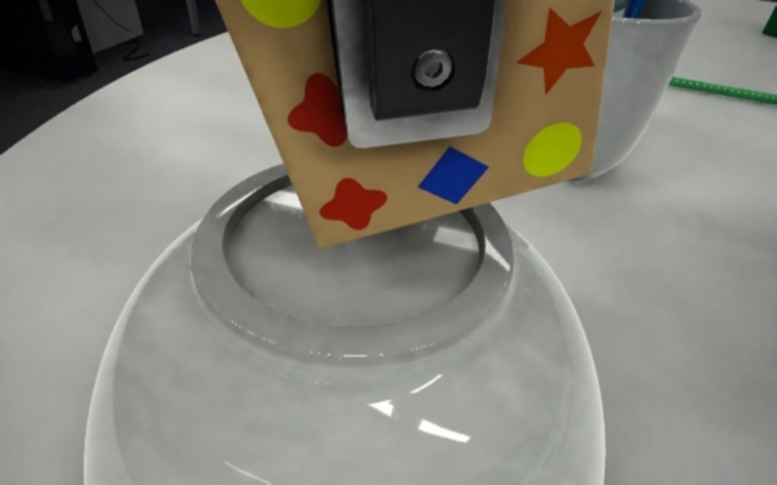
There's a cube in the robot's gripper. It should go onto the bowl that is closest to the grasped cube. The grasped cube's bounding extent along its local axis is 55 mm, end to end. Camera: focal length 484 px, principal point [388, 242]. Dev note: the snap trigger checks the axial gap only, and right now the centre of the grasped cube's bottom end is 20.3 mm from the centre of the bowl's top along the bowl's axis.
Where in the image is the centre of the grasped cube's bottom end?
[421, 143]

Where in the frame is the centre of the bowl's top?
[356, 238]

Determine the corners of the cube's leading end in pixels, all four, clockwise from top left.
[300, 118], [493, 66], [593, 178], [319, 253]

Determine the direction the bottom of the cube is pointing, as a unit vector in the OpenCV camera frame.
[0.18, 0.70, 0.69]

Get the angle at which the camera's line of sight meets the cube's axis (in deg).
57 degrees

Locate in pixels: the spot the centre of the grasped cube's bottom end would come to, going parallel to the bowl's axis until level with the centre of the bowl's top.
[414, 215]

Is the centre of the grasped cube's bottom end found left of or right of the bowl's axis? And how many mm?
right, 14 mm

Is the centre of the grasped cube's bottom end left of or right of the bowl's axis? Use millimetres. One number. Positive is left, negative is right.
-14

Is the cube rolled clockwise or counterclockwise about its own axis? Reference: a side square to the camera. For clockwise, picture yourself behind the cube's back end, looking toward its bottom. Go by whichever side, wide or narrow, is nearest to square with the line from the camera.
counterclockwise

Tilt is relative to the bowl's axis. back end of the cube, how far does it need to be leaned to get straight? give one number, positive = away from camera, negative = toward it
+6°

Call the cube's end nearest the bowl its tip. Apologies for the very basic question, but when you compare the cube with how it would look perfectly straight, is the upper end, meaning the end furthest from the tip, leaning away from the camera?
No

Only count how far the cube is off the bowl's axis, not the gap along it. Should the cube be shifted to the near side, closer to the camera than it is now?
Yes
